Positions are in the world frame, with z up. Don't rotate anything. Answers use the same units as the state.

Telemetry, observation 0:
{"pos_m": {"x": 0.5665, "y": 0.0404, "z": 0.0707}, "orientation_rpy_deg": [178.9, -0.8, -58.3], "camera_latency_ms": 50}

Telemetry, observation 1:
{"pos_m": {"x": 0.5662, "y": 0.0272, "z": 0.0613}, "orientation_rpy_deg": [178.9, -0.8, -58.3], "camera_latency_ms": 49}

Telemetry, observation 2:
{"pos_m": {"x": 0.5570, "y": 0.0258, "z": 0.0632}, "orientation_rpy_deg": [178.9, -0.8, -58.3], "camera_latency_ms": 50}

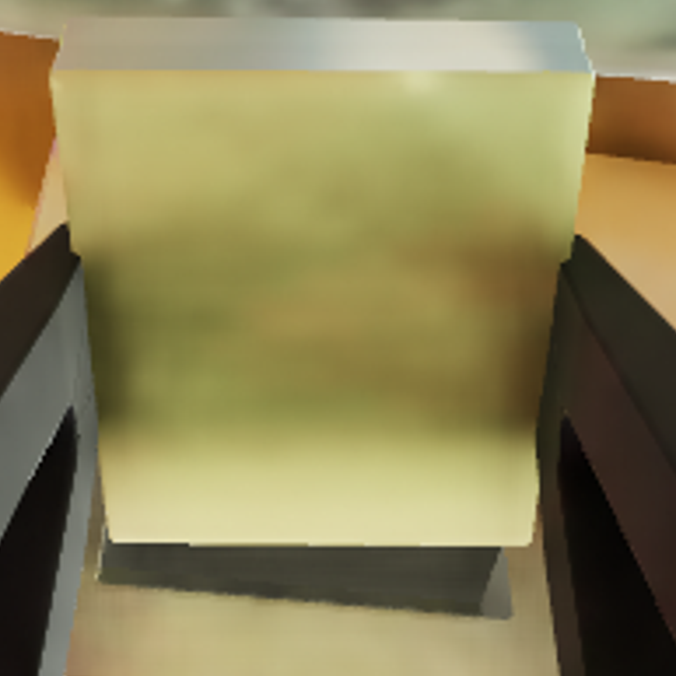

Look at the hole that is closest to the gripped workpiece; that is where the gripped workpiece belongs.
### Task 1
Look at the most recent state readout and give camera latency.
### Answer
50 ms

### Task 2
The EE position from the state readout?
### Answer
{"x": 0.5570, "y": 0.0258, "z": 0.0632}

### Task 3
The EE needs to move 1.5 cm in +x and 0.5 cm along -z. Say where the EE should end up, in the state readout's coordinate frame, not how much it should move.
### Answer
{"x": 0.5720, "y": 0.0258, "z": 0.0582}
